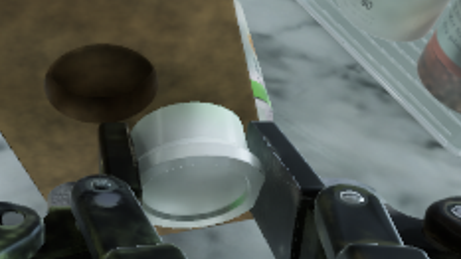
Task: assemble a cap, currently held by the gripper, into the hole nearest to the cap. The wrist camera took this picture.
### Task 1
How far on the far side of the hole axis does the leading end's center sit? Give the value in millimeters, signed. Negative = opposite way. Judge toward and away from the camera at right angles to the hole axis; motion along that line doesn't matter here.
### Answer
4.1
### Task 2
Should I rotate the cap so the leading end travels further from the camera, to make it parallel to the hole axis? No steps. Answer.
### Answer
Yes
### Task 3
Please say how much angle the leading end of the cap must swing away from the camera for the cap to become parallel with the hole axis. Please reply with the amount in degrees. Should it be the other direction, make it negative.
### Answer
5
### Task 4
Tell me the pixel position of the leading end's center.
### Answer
(185, 136)
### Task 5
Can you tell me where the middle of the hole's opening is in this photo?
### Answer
(101, 86)
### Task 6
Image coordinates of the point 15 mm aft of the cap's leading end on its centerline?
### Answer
(193, 188)
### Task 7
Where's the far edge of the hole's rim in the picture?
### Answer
(106, 123)
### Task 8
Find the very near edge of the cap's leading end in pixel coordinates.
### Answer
(185, 102)
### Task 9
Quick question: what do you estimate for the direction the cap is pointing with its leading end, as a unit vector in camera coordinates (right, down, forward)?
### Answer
[-0.03, -0.77, 0.64]
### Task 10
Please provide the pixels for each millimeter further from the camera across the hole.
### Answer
2.6
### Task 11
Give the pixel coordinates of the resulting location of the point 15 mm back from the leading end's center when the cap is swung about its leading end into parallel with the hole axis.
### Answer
(192, 185)
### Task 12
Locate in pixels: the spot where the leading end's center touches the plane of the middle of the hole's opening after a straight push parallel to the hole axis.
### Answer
(178, 89)
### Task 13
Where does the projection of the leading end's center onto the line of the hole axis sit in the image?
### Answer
(102, 133)
